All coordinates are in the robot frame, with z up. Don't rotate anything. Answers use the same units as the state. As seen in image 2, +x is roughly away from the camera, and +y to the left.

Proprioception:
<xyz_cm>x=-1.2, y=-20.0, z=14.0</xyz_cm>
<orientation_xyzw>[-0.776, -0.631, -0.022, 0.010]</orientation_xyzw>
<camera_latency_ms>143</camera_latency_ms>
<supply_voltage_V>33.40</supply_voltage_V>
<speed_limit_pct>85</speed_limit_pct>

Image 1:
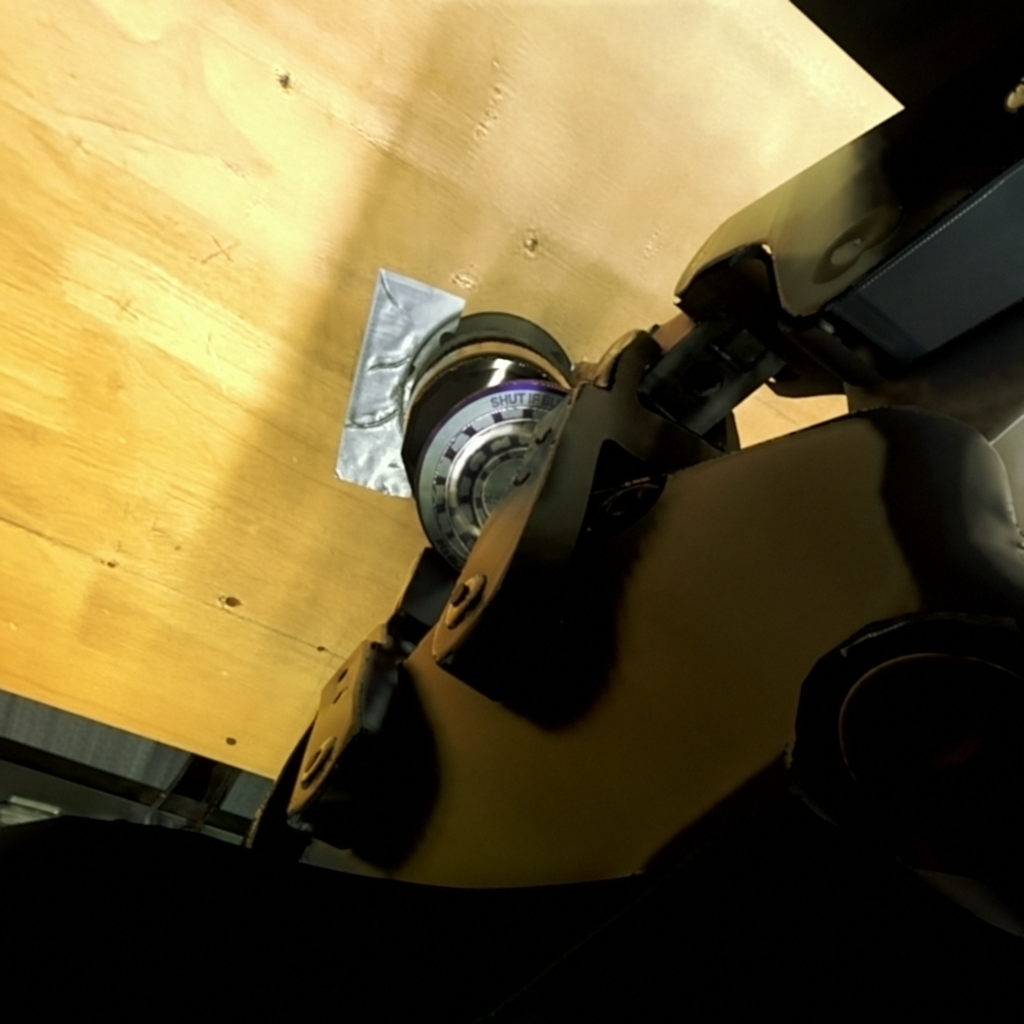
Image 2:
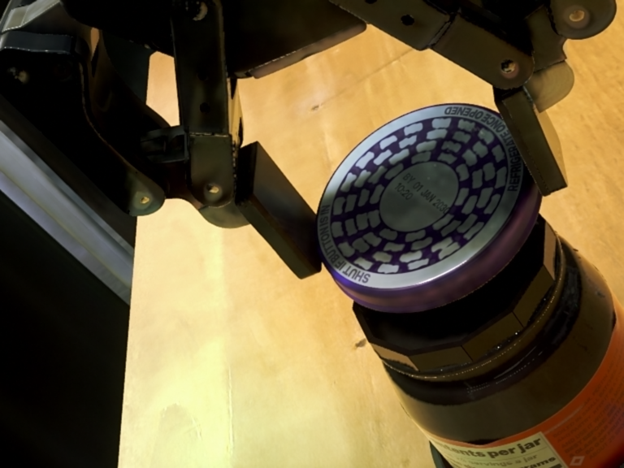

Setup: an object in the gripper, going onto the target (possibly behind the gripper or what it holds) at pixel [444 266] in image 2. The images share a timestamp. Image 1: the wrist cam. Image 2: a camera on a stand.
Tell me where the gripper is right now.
x=-1.2, y=-20.0, z=14.0
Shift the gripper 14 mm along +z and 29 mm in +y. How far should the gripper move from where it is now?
x=0.0, y=2.9, z=1.4
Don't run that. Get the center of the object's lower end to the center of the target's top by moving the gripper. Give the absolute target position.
x=-2.4, y=-19.7, z=13.0
